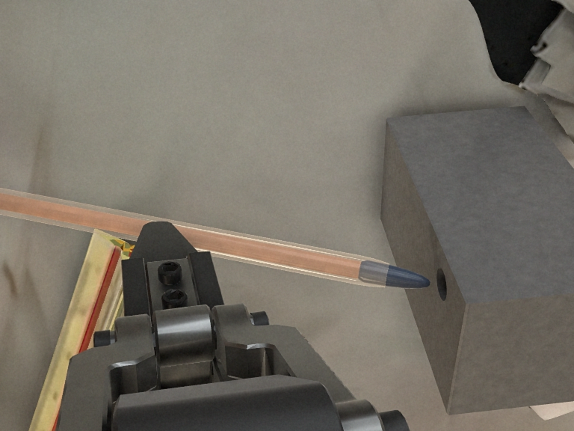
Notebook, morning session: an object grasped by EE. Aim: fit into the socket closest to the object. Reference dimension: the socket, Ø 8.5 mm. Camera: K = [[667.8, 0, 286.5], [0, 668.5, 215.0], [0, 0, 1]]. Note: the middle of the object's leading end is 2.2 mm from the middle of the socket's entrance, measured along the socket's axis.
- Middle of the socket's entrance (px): x=441, y=284
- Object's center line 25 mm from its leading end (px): x=335, y=265
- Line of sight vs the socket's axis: 75°
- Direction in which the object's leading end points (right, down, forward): [0.97, 0.17, -0.19]
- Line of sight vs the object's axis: 88°
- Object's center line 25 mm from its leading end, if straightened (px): x=334, y=293
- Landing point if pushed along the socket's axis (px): x=438, y=282
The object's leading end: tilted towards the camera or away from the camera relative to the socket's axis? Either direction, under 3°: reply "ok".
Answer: Towards
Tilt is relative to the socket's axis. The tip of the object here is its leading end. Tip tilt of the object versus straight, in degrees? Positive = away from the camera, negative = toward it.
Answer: -12°
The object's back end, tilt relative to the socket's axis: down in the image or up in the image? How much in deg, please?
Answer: 17° up
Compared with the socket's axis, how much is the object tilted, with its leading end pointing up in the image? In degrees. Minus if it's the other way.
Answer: -17
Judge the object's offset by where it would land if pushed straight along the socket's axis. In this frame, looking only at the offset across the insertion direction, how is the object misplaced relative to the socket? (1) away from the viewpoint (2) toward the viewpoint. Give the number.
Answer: 1
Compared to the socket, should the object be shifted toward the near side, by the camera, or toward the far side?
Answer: Toward the near side, 3.0 mm.
